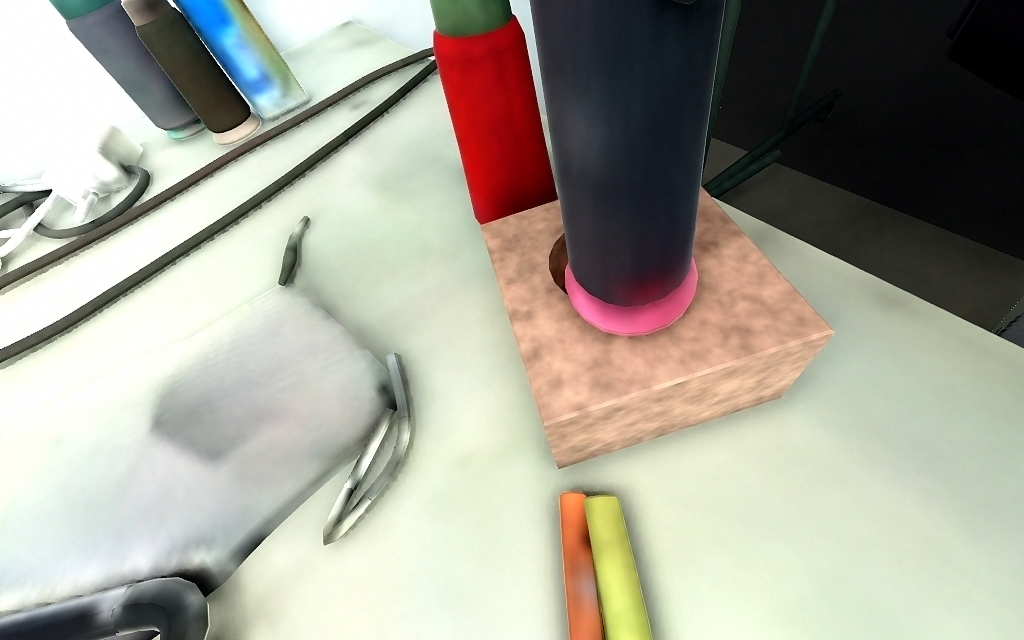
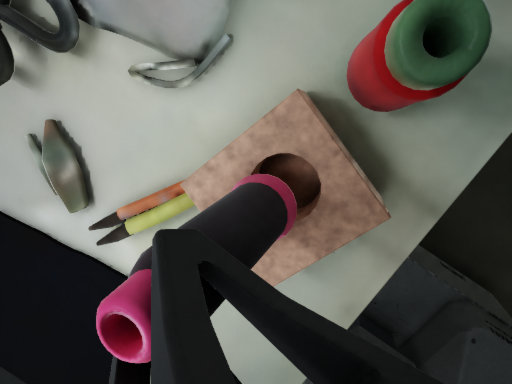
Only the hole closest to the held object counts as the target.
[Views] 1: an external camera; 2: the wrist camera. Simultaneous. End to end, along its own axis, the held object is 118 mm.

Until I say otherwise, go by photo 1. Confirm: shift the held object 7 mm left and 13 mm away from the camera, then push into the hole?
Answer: No. Tilt the held object's back end 6° away from the camera, pivoting on its leading end. Then make that move, and guide it straight in.
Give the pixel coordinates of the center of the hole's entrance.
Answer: x=606, y=258
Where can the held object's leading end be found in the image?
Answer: x=628, y=280
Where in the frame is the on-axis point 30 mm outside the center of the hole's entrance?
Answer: x=606, y=187
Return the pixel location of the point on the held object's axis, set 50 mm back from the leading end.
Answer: x=631, y=152
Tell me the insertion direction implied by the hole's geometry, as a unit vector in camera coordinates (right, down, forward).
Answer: [0.19, 0.56, 0.80]
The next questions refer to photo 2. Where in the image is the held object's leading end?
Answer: x=262, y=207
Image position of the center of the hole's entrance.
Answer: x=283, y=189
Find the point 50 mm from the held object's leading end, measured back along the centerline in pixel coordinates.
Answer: x=226, y=240
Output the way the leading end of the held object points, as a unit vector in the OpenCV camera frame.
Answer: [0.33, -0.24, 0.91]
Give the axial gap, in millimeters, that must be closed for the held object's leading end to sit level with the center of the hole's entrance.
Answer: 4 mm
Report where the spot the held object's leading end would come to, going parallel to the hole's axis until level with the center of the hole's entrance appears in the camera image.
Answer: x=264, y=205
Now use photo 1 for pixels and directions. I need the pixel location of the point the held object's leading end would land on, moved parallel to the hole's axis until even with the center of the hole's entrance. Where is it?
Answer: x=627, y=288
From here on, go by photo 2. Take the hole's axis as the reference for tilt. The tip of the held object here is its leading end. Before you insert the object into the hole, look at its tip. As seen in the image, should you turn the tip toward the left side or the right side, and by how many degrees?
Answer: The left side, 6 degrees
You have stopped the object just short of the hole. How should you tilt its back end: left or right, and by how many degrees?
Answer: Right, 6°
